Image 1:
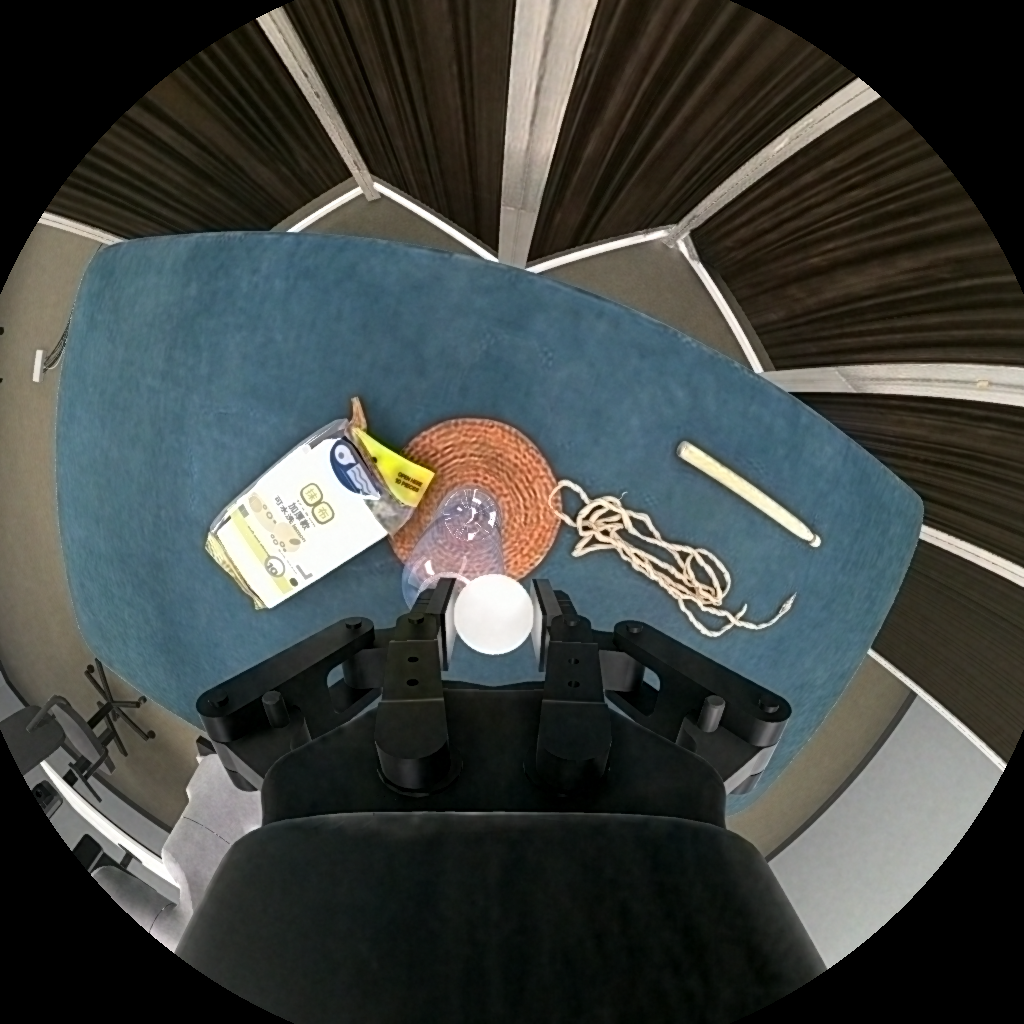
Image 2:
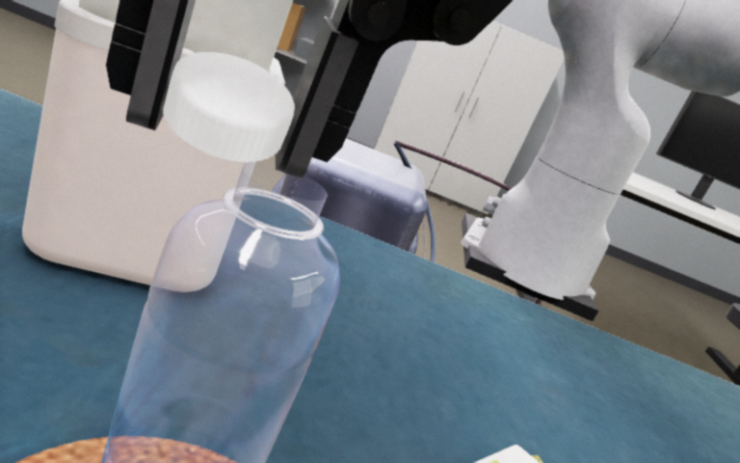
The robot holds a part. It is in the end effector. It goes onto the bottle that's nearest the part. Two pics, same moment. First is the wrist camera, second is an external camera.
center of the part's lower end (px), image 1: (493, 612)
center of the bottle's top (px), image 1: (448, 602)
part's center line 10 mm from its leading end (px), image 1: (493, 616)
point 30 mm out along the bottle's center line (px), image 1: (441, 636)
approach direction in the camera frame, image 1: [-0.05, -0.25, 0.97]
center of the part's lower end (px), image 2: (225, 121)
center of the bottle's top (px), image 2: (275, 210)
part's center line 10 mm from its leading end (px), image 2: (236, 89)
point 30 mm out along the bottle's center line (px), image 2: (309, 114)
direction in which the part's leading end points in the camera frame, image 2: [-0.42, 0.67, 0.61]
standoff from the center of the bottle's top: 22.5 mm
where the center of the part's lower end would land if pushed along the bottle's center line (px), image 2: (201, 198)
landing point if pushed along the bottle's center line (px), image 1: (493, 588)
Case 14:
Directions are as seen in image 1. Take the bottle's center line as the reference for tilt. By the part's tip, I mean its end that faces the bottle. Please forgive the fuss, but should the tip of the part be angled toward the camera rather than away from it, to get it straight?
Yes
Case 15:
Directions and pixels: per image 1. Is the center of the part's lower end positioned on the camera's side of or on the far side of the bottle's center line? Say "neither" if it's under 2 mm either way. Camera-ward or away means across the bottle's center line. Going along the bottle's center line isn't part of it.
camera's side
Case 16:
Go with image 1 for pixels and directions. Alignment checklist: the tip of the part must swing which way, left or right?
left
